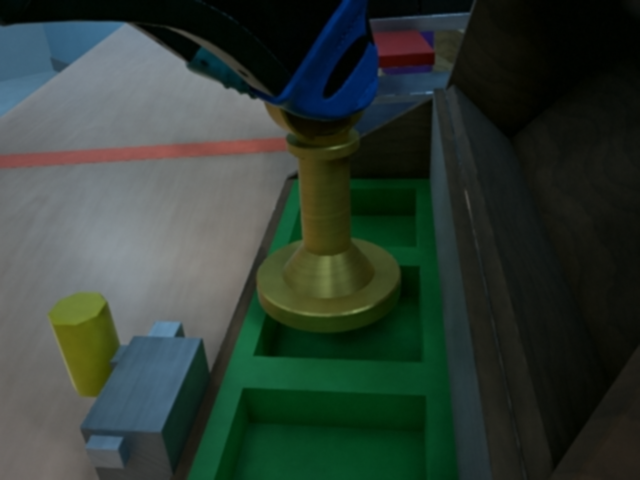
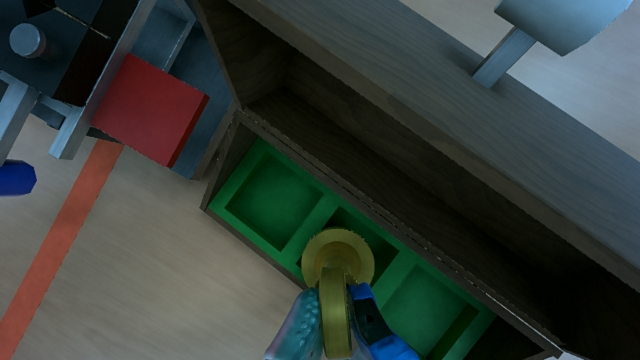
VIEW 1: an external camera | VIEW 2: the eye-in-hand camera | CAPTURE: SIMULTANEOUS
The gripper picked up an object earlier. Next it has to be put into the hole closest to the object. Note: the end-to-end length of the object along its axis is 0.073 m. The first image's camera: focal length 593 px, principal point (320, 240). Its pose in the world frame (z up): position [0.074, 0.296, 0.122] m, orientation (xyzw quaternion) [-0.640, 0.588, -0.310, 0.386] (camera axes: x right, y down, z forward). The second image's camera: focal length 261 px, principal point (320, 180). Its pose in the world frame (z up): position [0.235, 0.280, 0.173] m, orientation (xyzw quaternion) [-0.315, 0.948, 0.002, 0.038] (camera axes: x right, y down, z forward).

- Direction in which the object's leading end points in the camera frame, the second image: [0.08, 0.04, 1.00]
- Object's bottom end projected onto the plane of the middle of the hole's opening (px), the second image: (337, 260)
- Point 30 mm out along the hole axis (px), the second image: (348, 275)
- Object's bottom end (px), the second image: (337, 262)
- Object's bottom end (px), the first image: (329, 288)
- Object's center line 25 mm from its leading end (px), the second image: (337, 276)
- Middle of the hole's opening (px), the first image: (344, 306)
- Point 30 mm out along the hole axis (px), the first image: (339, 212)
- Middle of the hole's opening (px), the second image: (346, 257)
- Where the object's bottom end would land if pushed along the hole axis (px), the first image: (329, 299)
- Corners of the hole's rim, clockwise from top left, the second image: (339, 204), (400, 250), (354, 311), (294, 264)
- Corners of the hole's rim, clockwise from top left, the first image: (281, 263), (420, 265), (425, 363), (251, 356)

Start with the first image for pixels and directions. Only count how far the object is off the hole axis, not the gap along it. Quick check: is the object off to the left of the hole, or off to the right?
It's off to the left.

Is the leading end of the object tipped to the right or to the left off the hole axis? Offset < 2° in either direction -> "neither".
neither

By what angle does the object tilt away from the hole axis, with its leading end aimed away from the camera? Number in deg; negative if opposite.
-1

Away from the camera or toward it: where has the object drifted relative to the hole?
Away from it

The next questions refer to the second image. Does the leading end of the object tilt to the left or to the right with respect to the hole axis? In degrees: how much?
0°
